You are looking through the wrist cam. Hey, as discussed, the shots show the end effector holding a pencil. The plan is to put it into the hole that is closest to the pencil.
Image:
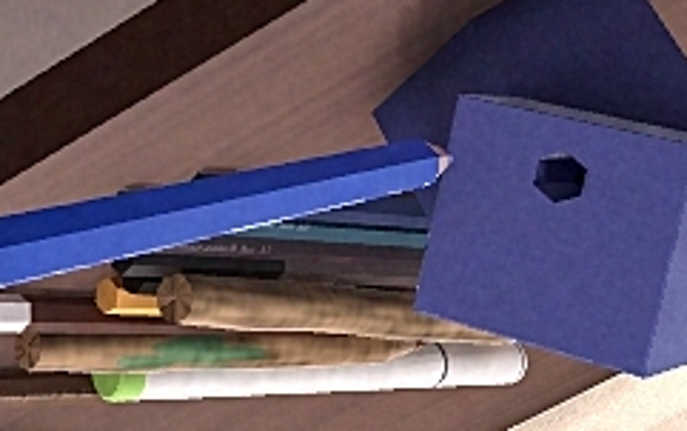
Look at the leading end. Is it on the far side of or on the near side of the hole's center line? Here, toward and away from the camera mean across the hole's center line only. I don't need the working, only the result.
far side
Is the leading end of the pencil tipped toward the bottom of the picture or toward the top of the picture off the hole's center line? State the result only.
up
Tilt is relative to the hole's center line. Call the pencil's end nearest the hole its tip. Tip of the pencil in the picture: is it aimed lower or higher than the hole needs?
higher
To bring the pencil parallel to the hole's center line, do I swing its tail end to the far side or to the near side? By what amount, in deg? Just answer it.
0 degrees
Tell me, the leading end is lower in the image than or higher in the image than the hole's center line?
higher
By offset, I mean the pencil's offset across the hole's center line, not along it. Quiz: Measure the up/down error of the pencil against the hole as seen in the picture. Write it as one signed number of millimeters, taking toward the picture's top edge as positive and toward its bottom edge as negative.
+4 mm
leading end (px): (449, 156)
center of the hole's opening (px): (559, 177)
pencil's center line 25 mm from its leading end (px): (377, 172)
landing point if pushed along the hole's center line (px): (526, 155)
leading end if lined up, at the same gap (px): (485, 180)
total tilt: 4 degrees
